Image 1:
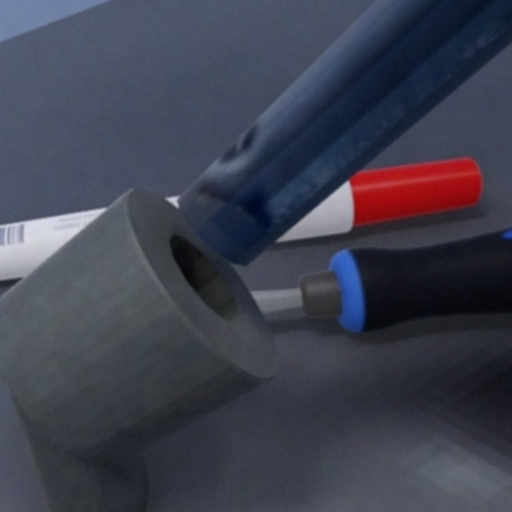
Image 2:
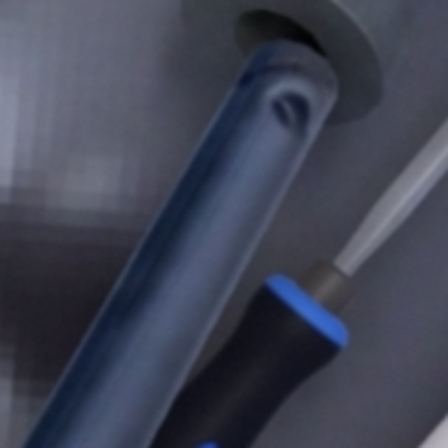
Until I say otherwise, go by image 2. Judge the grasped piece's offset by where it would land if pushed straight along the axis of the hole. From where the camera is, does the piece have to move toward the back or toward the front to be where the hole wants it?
back
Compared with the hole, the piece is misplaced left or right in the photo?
Right
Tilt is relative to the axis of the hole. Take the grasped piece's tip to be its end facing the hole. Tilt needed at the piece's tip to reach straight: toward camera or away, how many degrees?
Toward, 7°
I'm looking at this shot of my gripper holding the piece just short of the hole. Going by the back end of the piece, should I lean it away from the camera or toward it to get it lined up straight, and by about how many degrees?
Away from the camera, 7°
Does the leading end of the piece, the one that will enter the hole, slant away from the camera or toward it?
away
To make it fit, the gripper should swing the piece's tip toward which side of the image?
Right
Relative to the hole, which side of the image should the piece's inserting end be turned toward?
Right
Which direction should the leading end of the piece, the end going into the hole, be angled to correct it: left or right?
right
